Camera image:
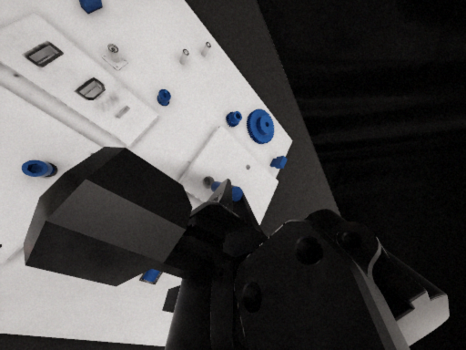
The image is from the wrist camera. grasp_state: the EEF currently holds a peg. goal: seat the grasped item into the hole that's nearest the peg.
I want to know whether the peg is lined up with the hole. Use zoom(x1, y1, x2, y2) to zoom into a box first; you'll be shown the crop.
zoom(160, 130, 260, 230)
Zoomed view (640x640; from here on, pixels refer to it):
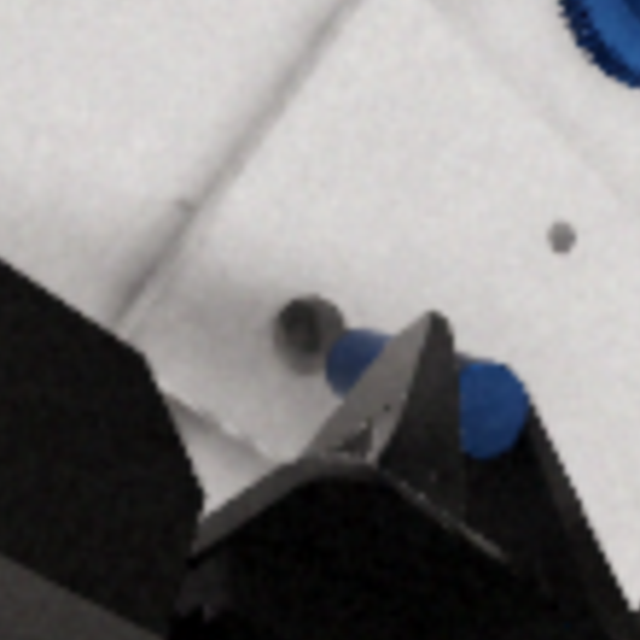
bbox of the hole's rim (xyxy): [273, 295, 347, 375]
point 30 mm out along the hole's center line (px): (376, 336)
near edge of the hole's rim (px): (273, 333)
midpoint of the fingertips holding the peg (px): (451, 357)
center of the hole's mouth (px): (311, 335)
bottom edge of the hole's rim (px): (308, 376)
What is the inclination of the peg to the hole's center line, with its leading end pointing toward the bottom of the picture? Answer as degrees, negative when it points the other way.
-6
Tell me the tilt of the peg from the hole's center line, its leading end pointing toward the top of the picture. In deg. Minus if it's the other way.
6
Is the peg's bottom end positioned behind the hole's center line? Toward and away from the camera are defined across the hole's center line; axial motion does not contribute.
yes
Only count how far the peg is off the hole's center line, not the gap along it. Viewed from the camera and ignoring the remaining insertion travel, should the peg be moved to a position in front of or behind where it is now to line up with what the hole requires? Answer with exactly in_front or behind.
in_front
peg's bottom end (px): (360, 366)
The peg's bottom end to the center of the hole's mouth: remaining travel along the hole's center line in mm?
Can't tell exactly from this far: roughly 0 to 18 mm. A closer look would settle it.
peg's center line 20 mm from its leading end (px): (404, 381)
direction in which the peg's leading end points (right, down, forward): [-0.51, -0.07, 0.86]
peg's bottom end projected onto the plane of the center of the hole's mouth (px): (332, 363)
